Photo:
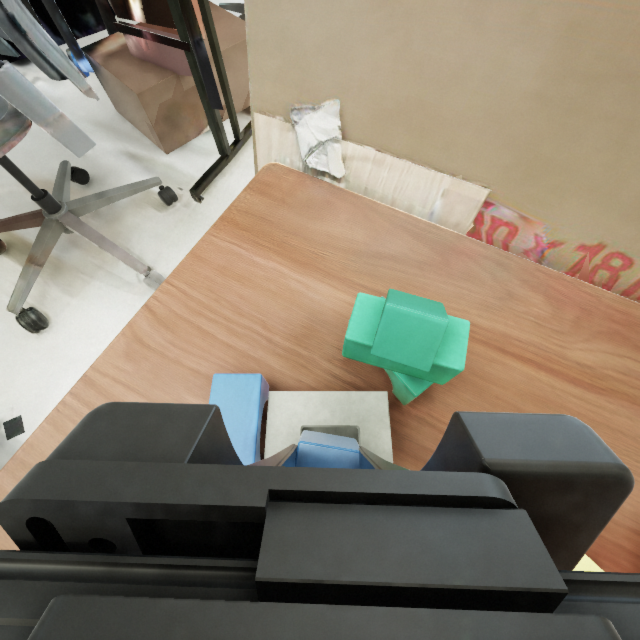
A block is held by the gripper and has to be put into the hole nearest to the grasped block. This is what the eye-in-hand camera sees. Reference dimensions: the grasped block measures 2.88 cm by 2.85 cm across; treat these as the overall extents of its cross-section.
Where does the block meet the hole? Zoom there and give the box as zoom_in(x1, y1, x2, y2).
zoom_in(220, 390, 360, 530)
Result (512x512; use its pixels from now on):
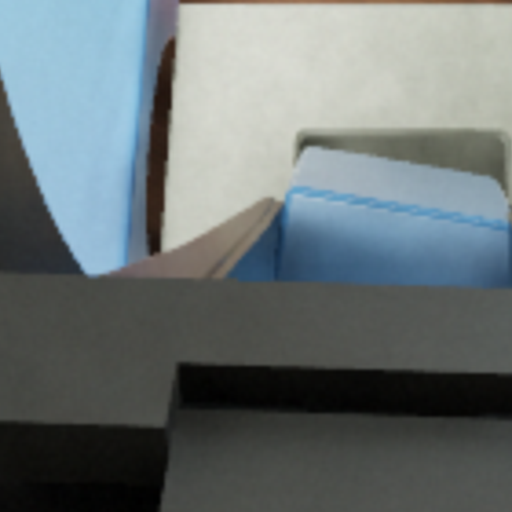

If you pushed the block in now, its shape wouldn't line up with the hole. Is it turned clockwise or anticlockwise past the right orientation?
It's turned clockwise past it.

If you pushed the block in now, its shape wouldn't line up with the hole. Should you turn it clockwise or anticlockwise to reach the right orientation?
Turn it anticlockwise.

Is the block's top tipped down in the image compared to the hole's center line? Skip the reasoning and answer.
yes

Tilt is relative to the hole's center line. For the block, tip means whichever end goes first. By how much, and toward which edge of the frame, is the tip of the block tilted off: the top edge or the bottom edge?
15.2° toward the top edge

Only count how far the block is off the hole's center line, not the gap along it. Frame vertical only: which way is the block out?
Toward the bottom

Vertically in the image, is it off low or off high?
Low

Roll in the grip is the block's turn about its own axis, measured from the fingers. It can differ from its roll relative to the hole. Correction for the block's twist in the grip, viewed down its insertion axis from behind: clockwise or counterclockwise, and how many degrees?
Counterclockwise 7.7°

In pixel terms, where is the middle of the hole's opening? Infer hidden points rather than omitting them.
(403, 245)

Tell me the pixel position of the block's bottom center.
(385, 263)

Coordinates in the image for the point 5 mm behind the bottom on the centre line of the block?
(386, 273)

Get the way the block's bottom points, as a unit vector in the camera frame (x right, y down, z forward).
[0.02, 0.16, 0.99]

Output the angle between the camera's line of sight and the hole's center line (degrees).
1.9 deg

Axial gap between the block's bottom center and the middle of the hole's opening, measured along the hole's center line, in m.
Unclear when looking along the axis: roughly 0.0000 to 0.0170 m. A look from the side would help.

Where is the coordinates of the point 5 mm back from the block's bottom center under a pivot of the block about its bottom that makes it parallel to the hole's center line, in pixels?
(386, 263)

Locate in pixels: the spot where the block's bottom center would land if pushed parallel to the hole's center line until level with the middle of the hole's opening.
(385, 264)
